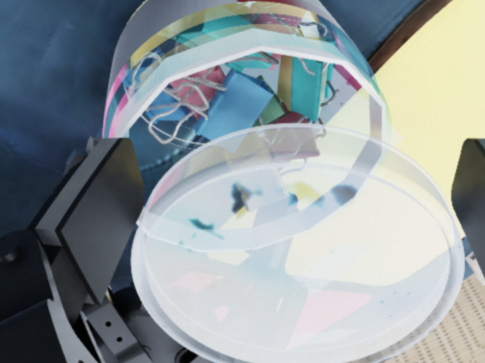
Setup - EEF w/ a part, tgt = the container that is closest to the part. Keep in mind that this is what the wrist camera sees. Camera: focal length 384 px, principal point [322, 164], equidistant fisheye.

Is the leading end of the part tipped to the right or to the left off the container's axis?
Right
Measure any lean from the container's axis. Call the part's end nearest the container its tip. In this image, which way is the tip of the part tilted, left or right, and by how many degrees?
Right, 14 degrees
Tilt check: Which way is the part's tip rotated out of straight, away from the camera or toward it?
The tip is rotated 20° away from the camera.
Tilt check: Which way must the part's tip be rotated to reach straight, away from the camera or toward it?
The tip must be rotated 20° toward the camera.
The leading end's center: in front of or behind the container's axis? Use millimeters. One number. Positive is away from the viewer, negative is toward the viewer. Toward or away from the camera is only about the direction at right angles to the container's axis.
16.7
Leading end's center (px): [297, 269]
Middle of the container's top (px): [257, 174]
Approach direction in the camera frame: [-0.33, -0.71, 0.62]
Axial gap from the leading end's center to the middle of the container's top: 29.1 mm
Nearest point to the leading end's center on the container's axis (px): [281, 249]
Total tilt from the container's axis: 24°
